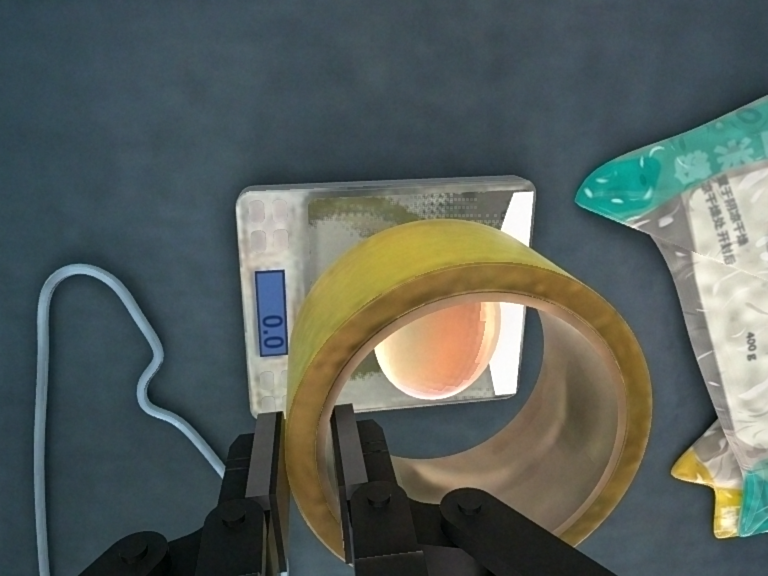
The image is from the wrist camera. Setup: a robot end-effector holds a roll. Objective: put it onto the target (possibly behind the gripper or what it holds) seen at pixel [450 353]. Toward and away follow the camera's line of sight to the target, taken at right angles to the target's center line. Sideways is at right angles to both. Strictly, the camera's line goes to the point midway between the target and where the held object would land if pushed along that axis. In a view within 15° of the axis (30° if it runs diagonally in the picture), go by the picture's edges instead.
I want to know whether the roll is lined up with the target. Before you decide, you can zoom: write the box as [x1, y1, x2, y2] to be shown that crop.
[180, 136, 620, 576]
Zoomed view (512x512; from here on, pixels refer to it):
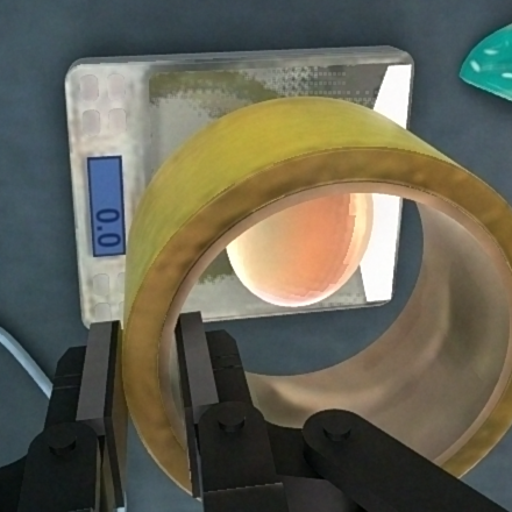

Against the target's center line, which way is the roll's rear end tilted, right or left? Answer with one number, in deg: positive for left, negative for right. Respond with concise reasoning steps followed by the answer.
Leading end at [295, 261]
50 mm back along its center line: [341, 352]
If it were straight, that would be at [343, 352]
The difference has a component of 1.6 px left
At about 4.25 px/mm, that's 1.6 / 4.25 = 0.4 mm
Its rear end leans asin(0.4 / 50) = 0° that way
Final answer: 0

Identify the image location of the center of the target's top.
[314, 252]

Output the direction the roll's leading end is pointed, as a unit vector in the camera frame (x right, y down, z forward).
[-0.14, -0.31, 0.94]

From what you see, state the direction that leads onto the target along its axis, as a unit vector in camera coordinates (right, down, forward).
[-0.15, -0.31, 0.94]

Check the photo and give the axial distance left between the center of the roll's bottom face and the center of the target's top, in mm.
3.7

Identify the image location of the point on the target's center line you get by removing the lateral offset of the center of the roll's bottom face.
[318, 257]

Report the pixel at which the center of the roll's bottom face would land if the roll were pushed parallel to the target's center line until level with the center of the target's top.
[292, 256]
